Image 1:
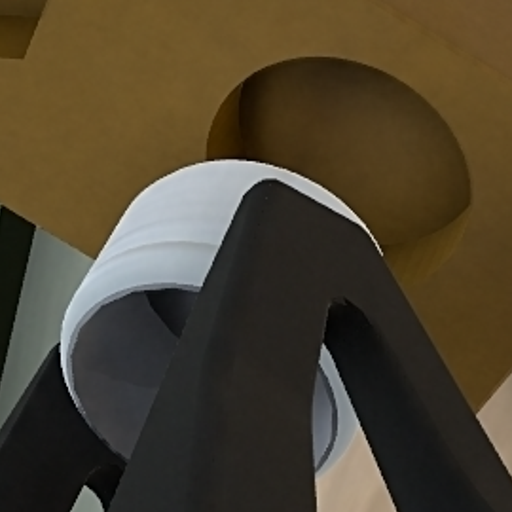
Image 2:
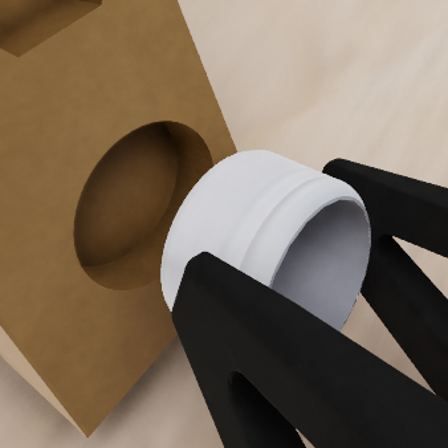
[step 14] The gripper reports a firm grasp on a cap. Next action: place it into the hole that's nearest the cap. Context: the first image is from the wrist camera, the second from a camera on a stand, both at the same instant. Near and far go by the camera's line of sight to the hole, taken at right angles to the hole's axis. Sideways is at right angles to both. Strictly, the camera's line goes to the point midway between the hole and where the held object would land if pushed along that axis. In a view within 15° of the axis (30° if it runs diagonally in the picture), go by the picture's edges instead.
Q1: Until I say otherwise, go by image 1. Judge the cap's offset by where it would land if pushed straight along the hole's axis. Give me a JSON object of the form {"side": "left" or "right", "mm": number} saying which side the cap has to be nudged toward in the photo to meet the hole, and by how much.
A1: {"side": "right", "mm": 2.8}
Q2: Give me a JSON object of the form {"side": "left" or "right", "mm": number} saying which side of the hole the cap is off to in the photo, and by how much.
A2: {"side": "left", "mm": 2.8}
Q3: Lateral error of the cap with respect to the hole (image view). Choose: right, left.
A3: Left
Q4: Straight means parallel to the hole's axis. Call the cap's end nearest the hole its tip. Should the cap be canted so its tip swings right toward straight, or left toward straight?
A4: Right
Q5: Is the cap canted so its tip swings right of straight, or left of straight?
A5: Left
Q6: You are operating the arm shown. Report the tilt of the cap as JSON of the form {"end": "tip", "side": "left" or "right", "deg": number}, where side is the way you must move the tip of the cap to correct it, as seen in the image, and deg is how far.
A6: {"end": "tip", "side": "right", "deg": 3}
